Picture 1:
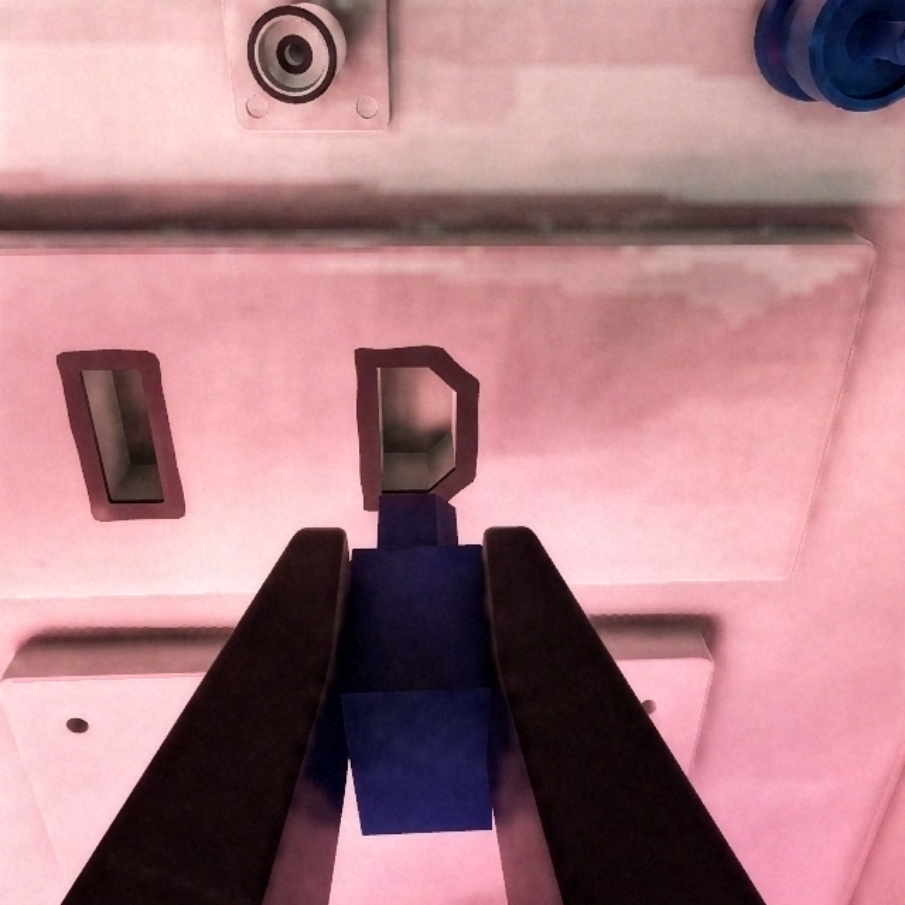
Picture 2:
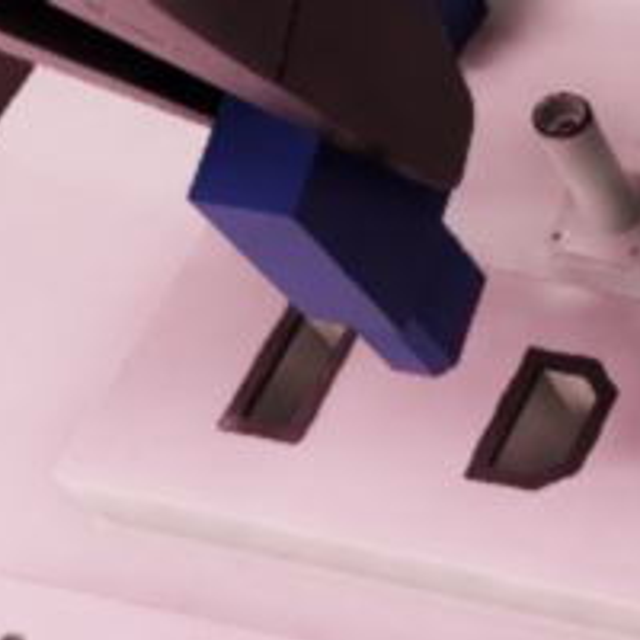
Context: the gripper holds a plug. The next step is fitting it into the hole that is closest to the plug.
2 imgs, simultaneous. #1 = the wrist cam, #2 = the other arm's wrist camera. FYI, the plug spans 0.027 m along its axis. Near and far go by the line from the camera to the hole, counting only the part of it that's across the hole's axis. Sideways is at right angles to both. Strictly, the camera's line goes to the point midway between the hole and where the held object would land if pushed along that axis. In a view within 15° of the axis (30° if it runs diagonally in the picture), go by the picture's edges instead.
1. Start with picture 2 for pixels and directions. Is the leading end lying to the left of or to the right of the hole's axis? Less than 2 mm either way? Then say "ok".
left

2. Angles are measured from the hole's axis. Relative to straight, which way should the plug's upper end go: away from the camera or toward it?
Its upper end should go away from the camera.

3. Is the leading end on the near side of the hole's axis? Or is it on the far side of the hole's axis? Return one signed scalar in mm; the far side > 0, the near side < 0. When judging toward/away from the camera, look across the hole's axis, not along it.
-2.8
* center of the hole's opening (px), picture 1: [417, 432]
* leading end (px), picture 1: [420, 552]
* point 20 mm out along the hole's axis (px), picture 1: [420, 519]
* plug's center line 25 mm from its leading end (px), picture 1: [421, 752]
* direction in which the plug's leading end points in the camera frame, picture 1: [-0.04, -0.60, 0.80]
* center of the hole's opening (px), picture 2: [547, 421]
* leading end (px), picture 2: [442, 317]
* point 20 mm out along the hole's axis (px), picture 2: [457, 291]
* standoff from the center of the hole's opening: 20.1 mm
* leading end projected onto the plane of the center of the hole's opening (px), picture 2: [534, 445]
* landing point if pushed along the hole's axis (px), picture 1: [417, 462]
